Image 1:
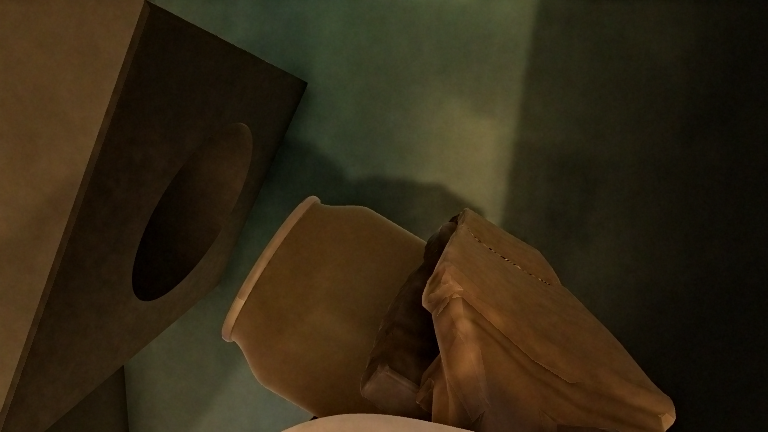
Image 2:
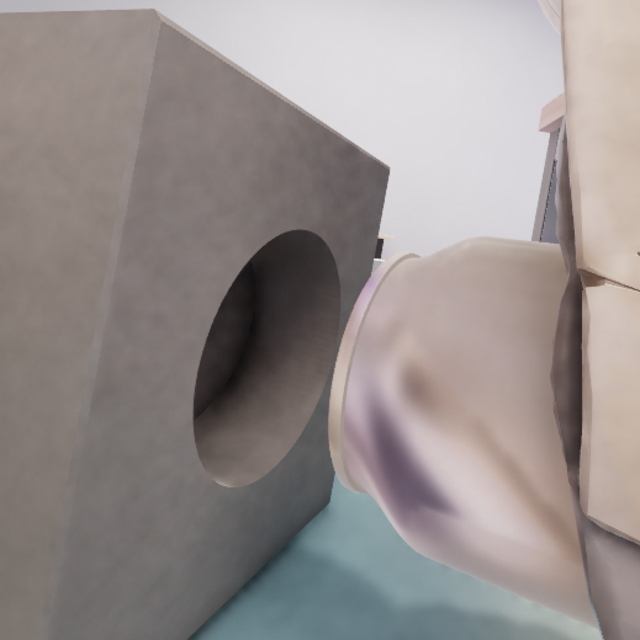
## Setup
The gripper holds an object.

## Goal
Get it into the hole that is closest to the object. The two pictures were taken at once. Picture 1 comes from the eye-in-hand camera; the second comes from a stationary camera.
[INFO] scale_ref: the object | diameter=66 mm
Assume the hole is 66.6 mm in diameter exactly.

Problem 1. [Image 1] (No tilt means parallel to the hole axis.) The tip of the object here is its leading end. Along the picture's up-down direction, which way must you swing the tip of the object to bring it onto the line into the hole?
Downward
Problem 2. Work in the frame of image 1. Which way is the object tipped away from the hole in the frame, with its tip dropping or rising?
rising
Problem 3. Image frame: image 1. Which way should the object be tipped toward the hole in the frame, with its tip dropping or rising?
dropping
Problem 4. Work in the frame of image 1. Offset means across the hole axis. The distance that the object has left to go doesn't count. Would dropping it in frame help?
No
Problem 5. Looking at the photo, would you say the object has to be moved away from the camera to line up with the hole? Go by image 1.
Yes
